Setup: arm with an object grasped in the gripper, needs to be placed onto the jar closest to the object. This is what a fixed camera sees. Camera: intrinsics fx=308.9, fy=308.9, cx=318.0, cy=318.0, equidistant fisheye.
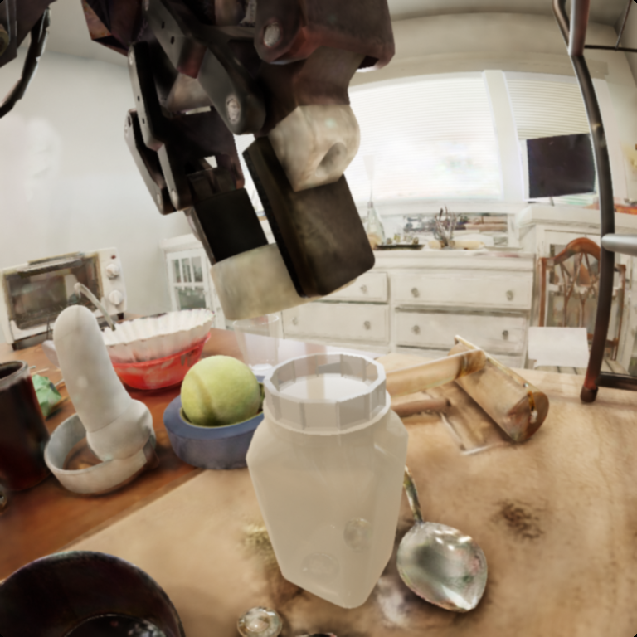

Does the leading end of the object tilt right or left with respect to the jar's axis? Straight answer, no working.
right
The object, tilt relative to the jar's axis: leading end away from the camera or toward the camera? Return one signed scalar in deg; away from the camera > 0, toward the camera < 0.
-3
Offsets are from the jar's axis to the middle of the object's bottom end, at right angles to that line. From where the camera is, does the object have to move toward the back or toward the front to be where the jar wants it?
front
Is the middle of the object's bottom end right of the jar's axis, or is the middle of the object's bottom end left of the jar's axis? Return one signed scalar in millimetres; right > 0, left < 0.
-8
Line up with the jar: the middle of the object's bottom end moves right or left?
right
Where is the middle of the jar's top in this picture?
(324, 373)
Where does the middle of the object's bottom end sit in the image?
(291, 298)
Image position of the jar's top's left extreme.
(263, 378)
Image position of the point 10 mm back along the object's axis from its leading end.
(281, 266)
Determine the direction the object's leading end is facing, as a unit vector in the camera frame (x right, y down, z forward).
[0.28, 0.94, 0.20]
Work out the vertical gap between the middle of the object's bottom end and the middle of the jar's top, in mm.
21
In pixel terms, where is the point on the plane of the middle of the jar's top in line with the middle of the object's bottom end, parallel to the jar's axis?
(297, 364)
